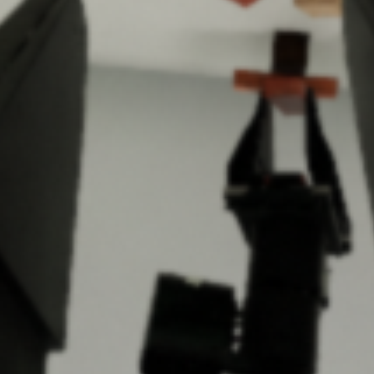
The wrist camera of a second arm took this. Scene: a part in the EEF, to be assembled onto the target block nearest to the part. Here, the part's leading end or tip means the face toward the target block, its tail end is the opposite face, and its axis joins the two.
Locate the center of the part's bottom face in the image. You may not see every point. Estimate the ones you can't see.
x=291, y=88
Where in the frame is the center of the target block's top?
x=288, y=69
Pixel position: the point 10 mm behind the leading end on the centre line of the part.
x=291, y=100
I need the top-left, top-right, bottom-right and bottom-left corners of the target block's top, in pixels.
x=271, y=63, x=308, y=67, x=305, y=74, x=270, y=71
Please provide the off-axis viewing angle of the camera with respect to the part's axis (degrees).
78°
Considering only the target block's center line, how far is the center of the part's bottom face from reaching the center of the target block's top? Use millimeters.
Can't tell exactly at this size: about 0 to 67 mm. A closer look would help.
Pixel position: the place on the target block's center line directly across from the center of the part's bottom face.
x=287, y=87
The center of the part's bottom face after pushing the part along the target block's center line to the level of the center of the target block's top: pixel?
x=293, y=70
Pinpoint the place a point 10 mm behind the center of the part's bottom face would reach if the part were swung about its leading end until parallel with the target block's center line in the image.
x=290, y=100
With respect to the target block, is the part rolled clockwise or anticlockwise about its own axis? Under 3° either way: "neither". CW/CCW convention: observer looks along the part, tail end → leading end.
Anticlockwise
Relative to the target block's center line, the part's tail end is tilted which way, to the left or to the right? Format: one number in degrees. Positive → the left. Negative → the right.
-5
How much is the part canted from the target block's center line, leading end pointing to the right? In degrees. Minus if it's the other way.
-5
